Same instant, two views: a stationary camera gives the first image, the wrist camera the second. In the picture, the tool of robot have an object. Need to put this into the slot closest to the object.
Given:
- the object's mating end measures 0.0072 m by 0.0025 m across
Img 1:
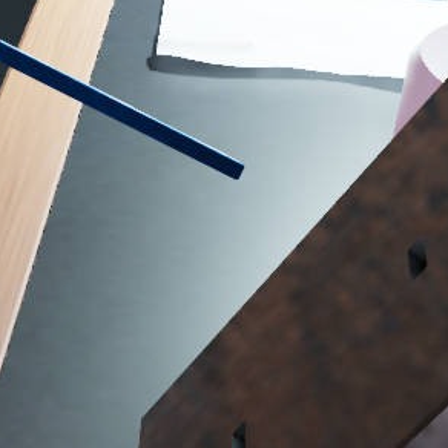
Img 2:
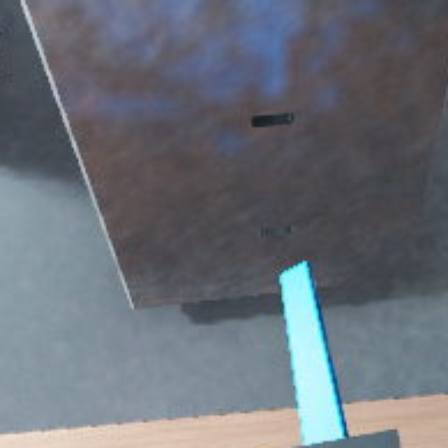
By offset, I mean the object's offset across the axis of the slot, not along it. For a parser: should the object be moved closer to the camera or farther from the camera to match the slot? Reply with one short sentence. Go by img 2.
It should be moved closer to the camera.

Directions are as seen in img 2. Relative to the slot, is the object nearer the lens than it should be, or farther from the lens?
Farther

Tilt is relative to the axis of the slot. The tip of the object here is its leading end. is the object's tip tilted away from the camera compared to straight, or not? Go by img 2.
no

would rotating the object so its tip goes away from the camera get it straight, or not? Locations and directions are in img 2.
yes

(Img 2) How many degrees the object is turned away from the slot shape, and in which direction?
26.3° counterclockwise
